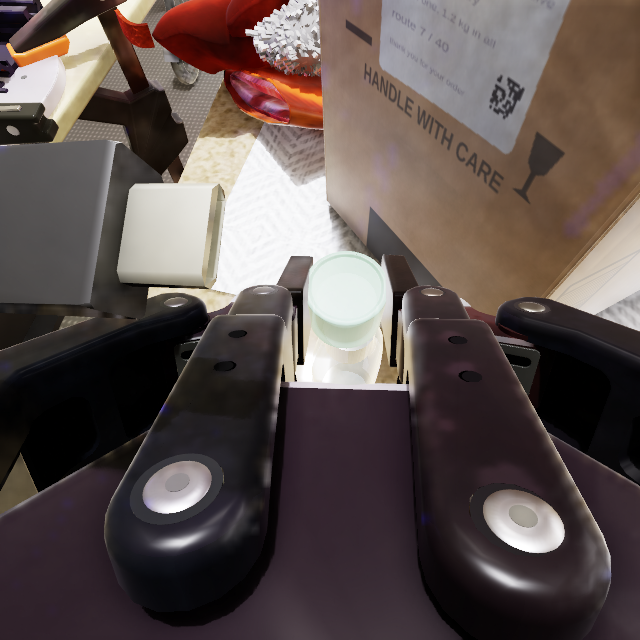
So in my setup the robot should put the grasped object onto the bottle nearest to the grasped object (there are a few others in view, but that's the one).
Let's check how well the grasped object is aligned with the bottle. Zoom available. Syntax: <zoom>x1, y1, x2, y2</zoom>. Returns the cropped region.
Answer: <zoom>280, 260, 400, 380</zoom>
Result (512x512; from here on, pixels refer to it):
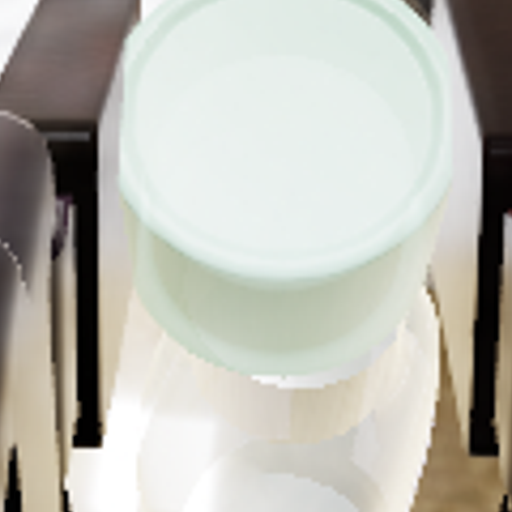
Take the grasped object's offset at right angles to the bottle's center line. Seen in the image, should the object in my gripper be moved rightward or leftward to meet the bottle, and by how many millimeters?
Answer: Rightward, 2.0 mm
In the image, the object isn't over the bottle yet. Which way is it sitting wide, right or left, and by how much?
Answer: Left, 2.0 mm
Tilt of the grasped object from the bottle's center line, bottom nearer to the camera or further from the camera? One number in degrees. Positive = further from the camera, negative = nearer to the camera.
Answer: 3.5
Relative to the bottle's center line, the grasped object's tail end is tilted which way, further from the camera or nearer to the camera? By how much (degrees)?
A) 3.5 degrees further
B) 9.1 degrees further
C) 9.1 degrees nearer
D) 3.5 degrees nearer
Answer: D
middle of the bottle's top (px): [297, 283]
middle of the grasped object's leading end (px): [276, 235]
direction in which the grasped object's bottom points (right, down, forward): [0.04, 0.40, 0.92]
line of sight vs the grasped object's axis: 24.3 degrees
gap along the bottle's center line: 8.0 mm
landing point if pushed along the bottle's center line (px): [274, 279]
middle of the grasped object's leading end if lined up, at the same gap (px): [301, 239]
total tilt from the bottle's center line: 3.5 degrees
